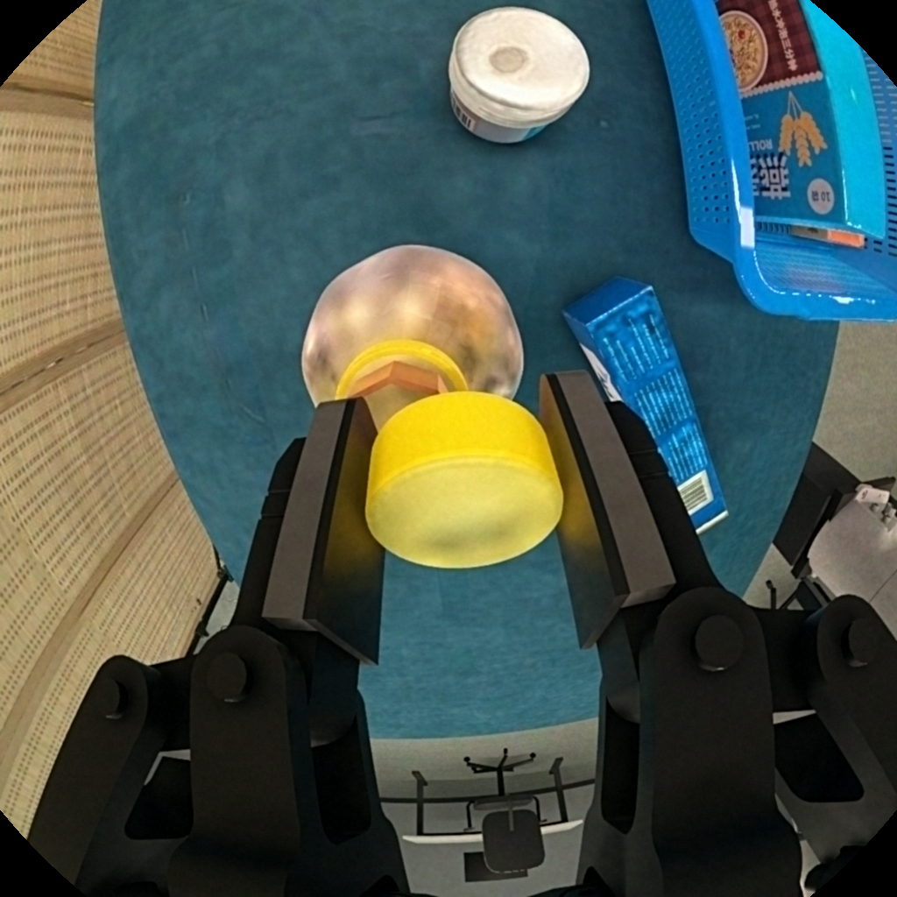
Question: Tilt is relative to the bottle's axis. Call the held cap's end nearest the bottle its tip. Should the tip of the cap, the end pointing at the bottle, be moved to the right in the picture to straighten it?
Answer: Yes
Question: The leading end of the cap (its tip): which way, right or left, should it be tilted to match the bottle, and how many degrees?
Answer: Right, 2°
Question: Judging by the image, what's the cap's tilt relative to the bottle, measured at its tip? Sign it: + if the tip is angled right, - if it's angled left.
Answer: -2°
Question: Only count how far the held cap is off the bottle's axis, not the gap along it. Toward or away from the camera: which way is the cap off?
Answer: Toward the camera
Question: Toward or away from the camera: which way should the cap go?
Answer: Away from the camera
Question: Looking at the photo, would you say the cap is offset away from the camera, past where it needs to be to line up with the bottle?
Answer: No
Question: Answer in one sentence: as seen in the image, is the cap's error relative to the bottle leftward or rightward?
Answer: Its error is rightward.
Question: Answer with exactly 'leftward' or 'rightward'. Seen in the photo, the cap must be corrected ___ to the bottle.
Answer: leftward
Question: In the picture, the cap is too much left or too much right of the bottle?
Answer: Too much right
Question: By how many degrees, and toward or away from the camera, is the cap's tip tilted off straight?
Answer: 16 degrees, toward the camera.
